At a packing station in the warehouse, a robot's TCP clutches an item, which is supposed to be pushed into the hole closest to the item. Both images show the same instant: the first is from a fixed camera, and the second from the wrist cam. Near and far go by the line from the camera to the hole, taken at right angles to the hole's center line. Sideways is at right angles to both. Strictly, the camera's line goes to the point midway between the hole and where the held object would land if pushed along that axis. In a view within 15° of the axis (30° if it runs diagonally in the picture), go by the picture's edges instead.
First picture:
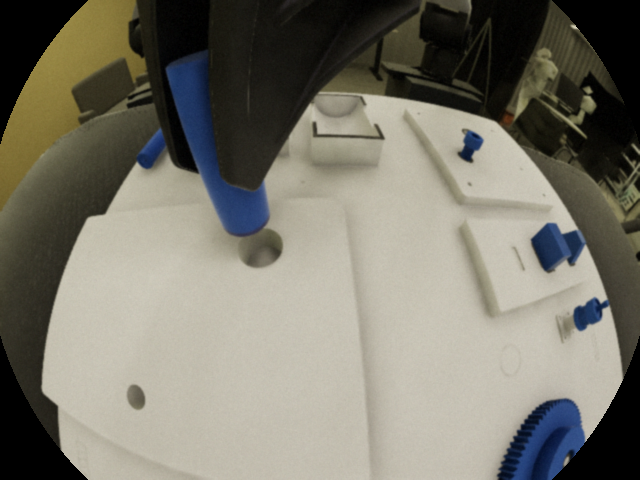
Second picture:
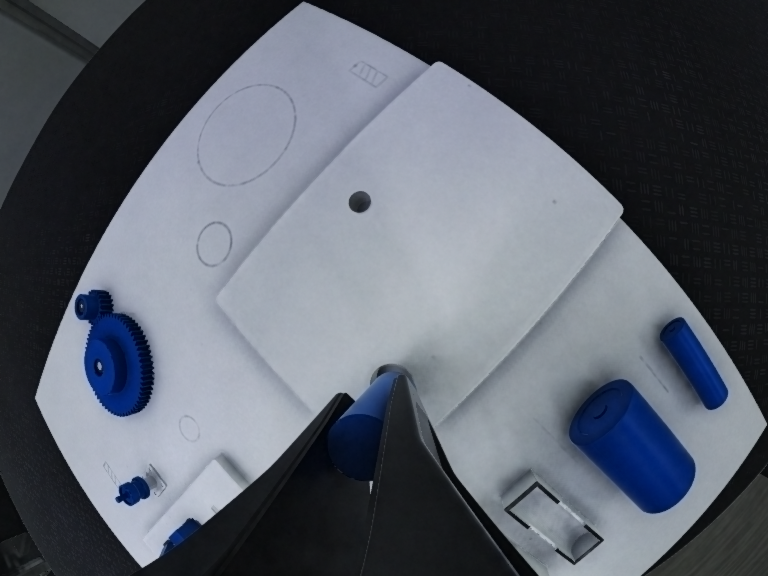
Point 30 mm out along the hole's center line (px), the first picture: [239, 185]
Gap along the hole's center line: 15 mm
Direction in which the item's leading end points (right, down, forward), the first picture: [-0.05, 0.56, 0.83]
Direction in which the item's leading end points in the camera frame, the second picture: [0.17, 0.04, 0.98]
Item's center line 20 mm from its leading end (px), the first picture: [231, 167]
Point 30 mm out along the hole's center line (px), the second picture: [377, 405]
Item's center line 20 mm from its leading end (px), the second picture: [384, 410]
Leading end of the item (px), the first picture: [245, 217]
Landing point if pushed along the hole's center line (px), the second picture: [399, 385]
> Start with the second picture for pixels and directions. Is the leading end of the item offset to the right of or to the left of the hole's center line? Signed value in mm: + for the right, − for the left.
3
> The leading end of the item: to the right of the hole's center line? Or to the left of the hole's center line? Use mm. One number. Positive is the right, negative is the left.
3
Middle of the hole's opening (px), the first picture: [259, 246]
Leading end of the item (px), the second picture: [394, 393]
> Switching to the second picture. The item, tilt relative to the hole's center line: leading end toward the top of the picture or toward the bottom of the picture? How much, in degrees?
1.0° up
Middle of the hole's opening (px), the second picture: [391, 385]
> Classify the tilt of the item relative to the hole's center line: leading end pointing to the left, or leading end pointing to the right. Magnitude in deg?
0.3° right
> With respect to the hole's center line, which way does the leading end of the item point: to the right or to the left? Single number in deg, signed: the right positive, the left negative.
0.3
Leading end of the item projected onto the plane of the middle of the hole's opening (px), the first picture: [254, 242]
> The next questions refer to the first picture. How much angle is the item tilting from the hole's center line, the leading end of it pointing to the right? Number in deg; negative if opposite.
-1.1
